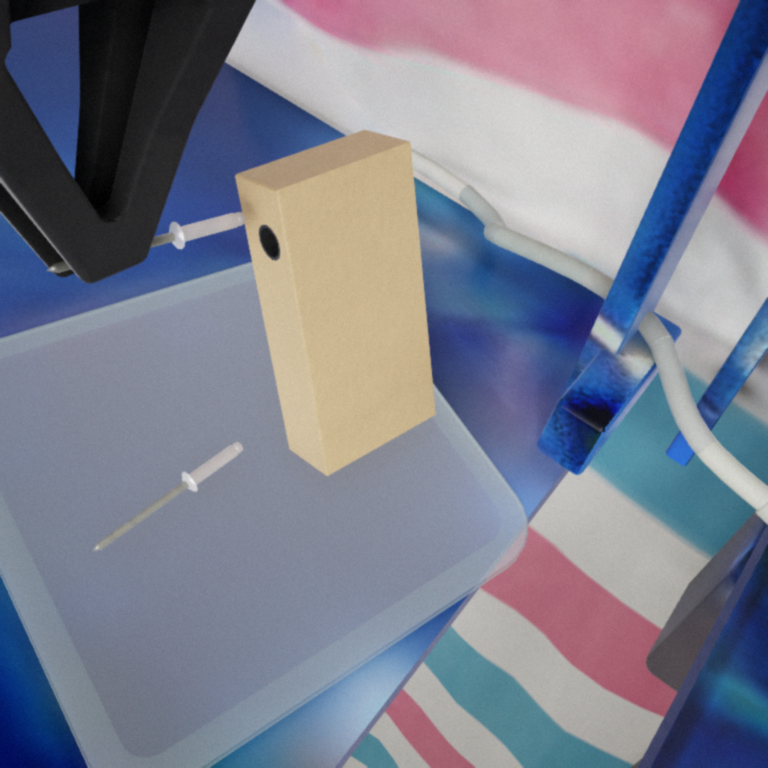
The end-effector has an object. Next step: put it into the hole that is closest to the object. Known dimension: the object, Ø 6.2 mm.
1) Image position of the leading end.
(244, 217)
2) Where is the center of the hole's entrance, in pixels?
(269, 242)
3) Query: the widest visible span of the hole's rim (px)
32
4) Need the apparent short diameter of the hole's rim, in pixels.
14
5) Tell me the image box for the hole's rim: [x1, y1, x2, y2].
[260, 227, 278, 257]
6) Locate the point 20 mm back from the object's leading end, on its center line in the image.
(166, 238)
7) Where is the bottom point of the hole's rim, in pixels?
(275, 257)
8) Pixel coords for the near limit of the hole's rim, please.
(276, 240)
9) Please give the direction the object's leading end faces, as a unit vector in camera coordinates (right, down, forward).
[0.76, -0.33, 0.56]
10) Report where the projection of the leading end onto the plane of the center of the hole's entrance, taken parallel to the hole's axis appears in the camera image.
(256, 213)
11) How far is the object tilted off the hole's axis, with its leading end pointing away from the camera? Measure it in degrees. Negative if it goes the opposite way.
4
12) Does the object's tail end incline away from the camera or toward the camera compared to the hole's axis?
Toward
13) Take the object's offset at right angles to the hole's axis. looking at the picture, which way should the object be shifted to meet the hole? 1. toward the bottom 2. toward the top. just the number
1
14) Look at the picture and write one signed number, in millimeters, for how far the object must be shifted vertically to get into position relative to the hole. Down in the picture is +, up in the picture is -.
+7.3 mm
